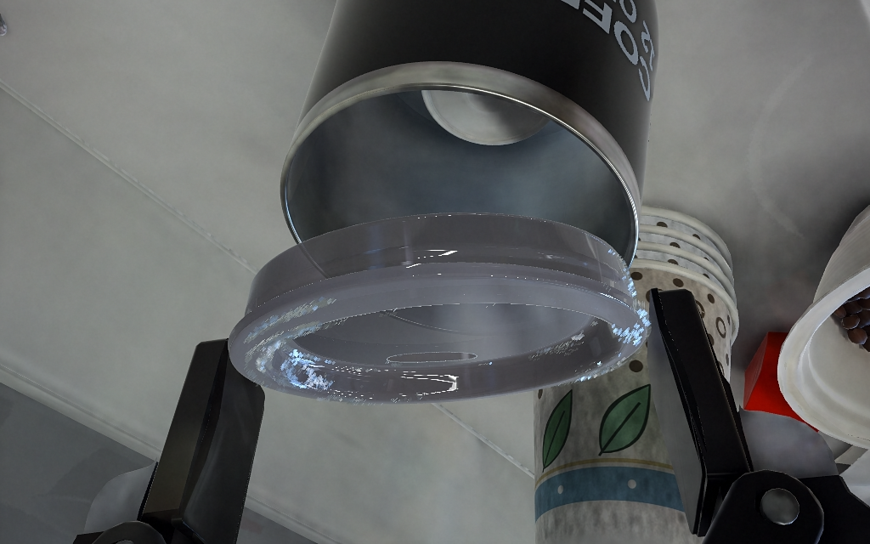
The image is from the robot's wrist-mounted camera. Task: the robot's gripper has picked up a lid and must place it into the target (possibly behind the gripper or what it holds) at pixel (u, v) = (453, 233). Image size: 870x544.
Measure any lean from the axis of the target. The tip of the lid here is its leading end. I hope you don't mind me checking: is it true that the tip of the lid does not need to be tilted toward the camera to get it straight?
Yes
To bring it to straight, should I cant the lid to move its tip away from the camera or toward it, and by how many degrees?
Tip away from the camera, 16°
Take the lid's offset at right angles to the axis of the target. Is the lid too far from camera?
No
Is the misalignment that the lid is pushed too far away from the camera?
No
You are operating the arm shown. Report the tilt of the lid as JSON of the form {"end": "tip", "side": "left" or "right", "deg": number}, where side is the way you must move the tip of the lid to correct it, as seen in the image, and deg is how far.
{"end": "tip", "side": "right", "deg": 15}
